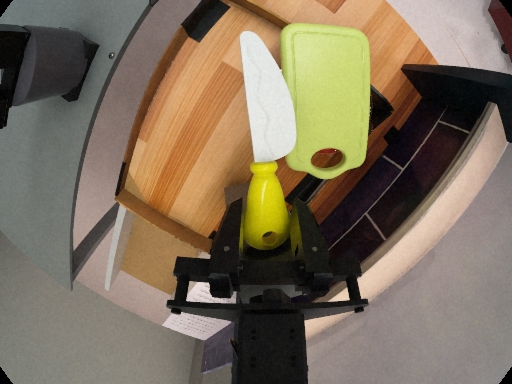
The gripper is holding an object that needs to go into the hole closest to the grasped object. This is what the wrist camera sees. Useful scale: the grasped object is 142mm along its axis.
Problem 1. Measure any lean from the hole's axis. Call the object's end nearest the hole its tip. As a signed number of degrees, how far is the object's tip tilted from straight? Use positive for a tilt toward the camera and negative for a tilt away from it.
+11°
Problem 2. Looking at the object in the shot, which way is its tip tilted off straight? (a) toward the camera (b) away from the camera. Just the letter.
a
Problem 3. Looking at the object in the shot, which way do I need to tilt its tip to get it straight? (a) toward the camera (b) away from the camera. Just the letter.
b
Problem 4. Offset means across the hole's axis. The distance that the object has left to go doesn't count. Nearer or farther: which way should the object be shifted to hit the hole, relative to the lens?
Farther
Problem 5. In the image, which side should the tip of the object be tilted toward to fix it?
Right
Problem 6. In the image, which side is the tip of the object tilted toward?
Left
